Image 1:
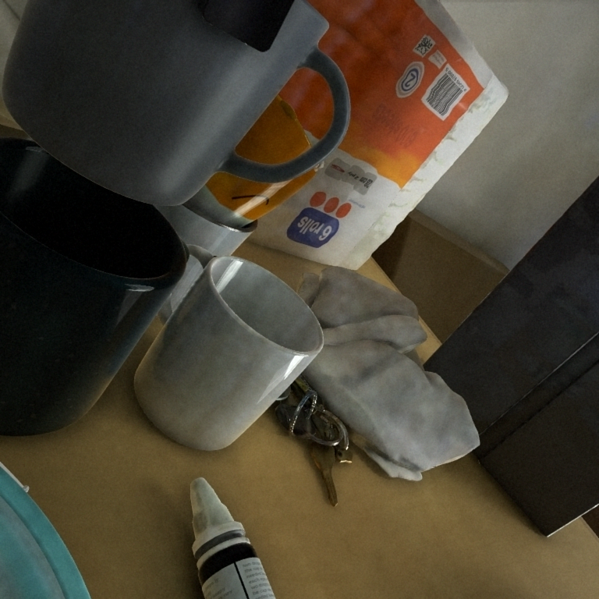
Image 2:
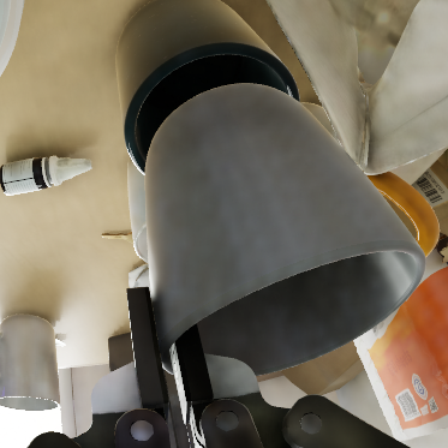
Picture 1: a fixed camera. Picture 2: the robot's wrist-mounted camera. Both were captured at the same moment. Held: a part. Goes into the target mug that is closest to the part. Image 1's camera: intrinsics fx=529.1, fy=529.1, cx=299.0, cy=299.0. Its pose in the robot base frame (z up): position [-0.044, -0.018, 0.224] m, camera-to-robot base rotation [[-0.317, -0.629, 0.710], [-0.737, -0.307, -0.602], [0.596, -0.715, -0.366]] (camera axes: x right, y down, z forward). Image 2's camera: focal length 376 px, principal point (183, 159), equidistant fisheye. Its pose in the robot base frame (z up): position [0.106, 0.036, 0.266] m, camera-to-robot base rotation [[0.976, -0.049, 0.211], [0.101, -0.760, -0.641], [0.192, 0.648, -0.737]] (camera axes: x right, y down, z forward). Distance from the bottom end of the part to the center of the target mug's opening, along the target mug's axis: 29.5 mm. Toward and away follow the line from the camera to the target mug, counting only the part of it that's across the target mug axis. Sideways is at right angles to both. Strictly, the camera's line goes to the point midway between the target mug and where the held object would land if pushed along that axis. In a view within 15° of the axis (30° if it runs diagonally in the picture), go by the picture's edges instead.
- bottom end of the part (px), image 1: (105, 143)
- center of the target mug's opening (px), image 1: (89, 207)
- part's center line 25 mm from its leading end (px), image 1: (136, 88)
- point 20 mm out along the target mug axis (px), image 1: (111, 169)
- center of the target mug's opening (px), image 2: (217, 130)
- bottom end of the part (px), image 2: (231, 156)
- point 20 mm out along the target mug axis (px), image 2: (228, 155)
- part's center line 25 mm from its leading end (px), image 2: (248, 196)
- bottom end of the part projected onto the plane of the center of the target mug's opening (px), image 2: (214, 118)
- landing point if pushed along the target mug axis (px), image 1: (71, 203)

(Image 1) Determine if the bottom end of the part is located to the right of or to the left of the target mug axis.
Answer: left

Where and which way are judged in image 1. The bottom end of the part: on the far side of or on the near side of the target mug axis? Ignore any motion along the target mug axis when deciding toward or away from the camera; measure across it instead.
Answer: near side

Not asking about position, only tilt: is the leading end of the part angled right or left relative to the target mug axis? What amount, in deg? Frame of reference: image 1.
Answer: 0°

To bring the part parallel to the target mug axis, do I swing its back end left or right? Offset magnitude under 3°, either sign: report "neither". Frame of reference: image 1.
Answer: neither

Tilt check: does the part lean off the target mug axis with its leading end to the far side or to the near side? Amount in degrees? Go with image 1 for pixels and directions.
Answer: 1° to the far side

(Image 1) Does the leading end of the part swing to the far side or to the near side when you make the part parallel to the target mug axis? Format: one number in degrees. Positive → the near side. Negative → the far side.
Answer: 1
